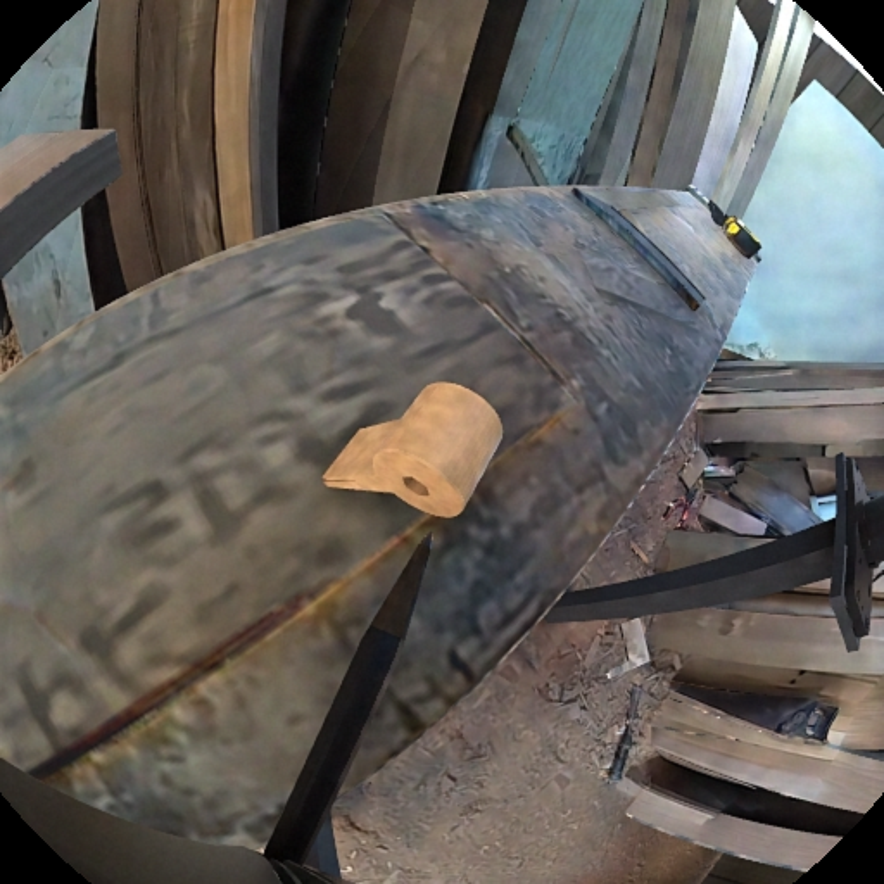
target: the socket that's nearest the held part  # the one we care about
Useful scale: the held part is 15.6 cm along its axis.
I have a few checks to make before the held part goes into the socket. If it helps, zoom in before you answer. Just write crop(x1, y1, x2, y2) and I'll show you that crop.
crop(360, 410, 570, 620)
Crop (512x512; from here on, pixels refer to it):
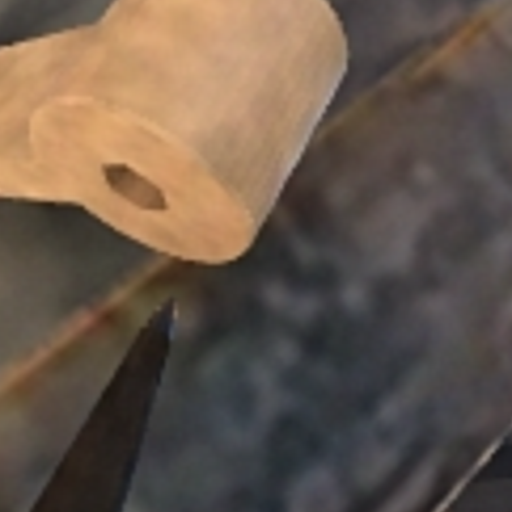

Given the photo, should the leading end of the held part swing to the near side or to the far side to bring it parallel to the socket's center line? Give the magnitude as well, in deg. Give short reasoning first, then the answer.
If it were straight, the held part would be seen about 71° from end-on
It's seen about 74° from end-on
Its rear end leans 74 - 71 = 3° to the far side, so its leading end points to the near side
Answer: 3 degrees to the far side

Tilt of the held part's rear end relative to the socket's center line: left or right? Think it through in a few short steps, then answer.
Leading end at (171, 298)
10 mm back along its center line: (120, 418)
If it were straight, that would be at (105, 409)
The difference has a component of 17.4 px right
At about 13.83 px/mm, that's 17.4 / 13.83 = 1.3 mm
Its rear end leans asin(1.3 / 10) = 7° that way, so its leading end points left
Answer: right
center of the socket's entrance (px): (134, 188)
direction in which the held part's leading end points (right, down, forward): [0.36, -0.80, 0.48]
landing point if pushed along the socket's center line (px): (211, 231)
